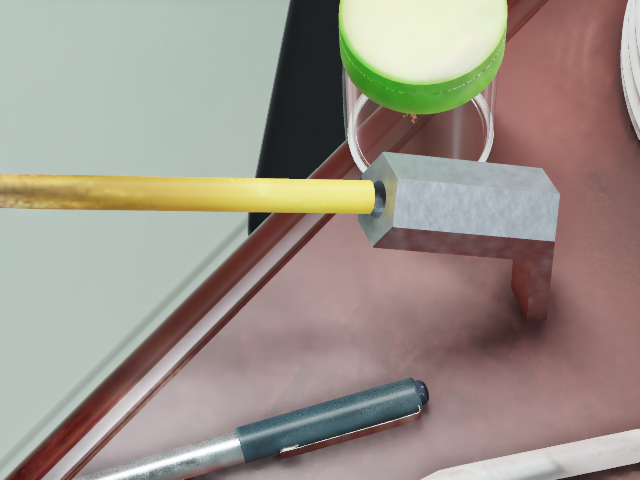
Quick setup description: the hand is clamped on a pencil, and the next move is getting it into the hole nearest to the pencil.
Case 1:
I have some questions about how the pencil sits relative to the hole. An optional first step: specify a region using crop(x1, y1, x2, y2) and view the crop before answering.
crop(240, 90, 440, 290)
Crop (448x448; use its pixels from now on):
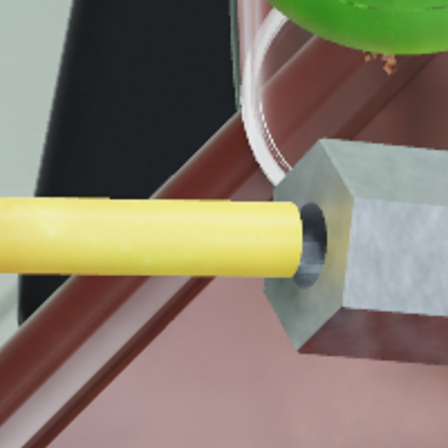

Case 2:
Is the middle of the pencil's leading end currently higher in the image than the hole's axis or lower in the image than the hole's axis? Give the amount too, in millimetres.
higher, 0.5 mm

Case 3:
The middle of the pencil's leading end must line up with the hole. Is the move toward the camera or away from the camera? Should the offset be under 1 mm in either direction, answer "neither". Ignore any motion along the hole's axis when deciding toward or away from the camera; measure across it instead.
neither

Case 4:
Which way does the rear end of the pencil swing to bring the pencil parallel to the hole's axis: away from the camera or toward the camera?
toward

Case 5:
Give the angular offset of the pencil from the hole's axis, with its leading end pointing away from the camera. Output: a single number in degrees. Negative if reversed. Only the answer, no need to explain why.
-6

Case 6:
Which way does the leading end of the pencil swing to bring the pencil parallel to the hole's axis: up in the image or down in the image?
down

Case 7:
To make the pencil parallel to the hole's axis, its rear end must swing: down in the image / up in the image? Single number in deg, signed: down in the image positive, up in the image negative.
-4
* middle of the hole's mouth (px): [307, 245]
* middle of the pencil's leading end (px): [289, 239]
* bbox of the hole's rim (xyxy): [288, 202, 327, 288]
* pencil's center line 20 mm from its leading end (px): [138, 237]
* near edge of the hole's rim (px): [326, 247]
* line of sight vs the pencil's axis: 71°
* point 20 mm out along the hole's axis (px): [163, 231]
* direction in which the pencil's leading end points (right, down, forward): [0.95, 0.01, 0.31]
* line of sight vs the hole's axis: 64°
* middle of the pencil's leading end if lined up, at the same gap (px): [288, 243]
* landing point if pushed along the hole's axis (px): [308, 241]
